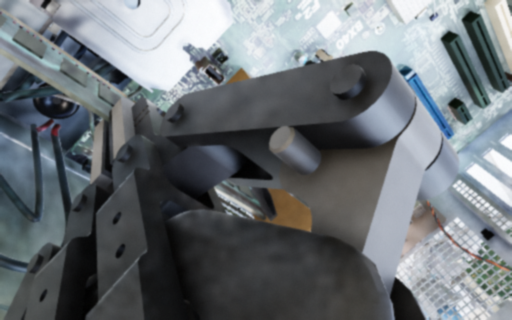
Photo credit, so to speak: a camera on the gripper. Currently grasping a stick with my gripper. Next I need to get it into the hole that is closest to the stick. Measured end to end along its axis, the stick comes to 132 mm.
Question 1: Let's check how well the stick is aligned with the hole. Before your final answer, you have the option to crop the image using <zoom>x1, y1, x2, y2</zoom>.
<zoom>50, 30, 340, 320</zoom>
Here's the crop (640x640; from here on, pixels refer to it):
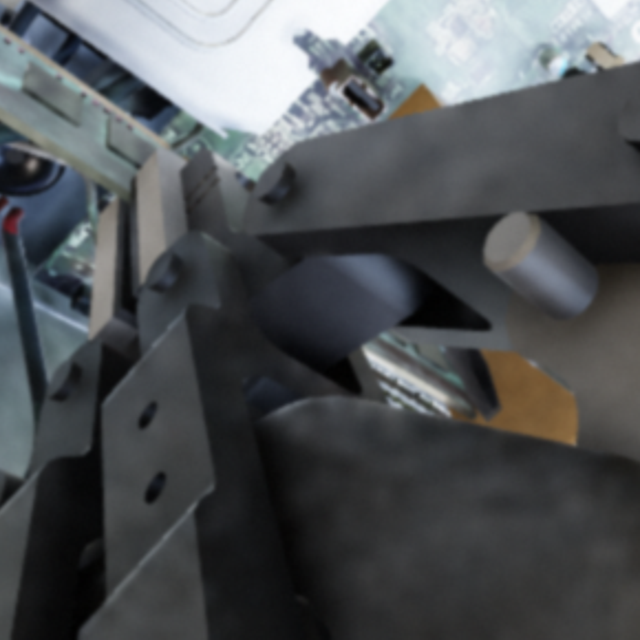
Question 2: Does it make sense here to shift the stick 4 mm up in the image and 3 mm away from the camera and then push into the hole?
Yes. It's already straight, so go ahead.
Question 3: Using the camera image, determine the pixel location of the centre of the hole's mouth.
(464, 358)
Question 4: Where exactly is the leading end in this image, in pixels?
(453, 372)
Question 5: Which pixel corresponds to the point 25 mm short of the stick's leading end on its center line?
(371, 317)
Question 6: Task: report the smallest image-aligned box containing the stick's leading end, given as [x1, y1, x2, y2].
[431, 329, 478, 421]
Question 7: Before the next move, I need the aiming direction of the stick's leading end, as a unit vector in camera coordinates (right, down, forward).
[0.65, 0.49, 0.57]
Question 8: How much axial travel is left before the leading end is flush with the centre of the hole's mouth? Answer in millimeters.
3 mm
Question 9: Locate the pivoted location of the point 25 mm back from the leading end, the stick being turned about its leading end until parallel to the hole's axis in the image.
(372, 318)
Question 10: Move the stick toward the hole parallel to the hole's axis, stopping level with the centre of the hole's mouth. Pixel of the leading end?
(461, 377)
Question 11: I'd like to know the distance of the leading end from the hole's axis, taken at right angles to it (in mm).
5
